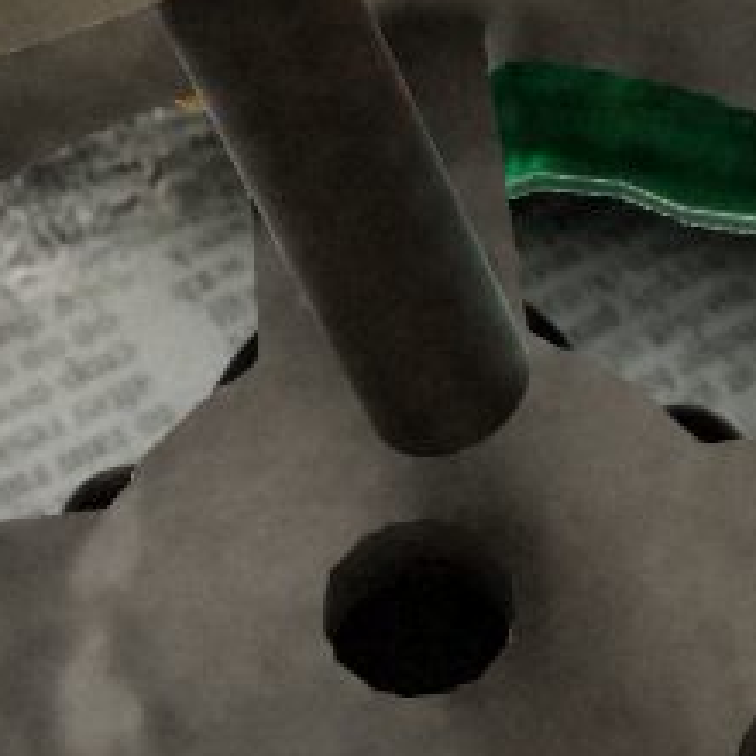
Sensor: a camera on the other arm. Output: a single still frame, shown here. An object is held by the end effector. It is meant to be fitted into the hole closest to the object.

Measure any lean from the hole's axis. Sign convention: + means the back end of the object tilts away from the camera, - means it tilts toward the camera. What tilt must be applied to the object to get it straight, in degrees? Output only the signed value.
-6
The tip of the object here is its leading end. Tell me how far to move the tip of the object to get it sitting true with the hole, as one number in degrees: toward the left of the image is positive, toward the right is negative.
16°
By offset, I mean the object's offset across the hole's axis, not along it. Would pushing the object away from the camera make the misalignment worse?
Yes
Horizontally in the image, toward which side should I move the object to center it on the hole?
The left.
